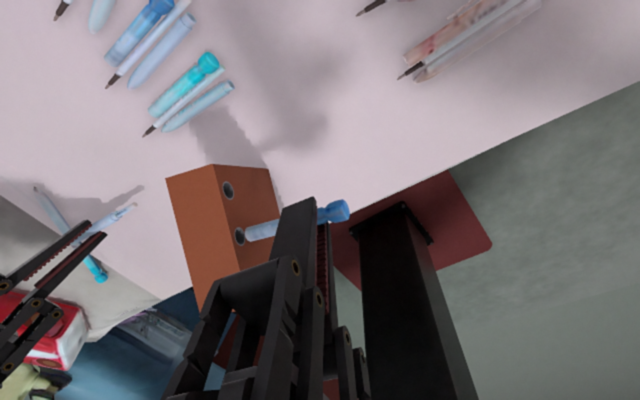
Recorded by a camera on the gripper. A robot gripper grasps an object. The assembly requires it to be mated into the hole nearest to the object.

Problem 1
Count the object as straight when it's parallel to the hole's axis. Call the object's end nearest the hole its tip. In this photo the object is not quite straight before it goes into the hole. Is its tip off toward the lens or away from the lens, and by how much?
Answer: Away from the lens, 8°
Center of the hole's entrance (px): [240, 236]
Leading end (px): [249, 234]
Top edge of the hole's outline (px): [238, 228]
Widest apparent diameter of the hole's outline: 16 px
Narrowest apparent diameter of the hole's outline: 9 px
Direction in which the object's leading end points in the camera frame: [-0.89, 0.25, 0.37]
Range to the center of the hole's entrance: 21.2 cm
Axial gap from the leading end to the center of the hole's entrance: 6 mm
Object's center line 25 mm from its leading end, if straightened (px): [281, 227]
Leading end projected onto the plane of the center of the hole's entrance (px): [241, 236]
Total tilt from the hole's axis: 8°
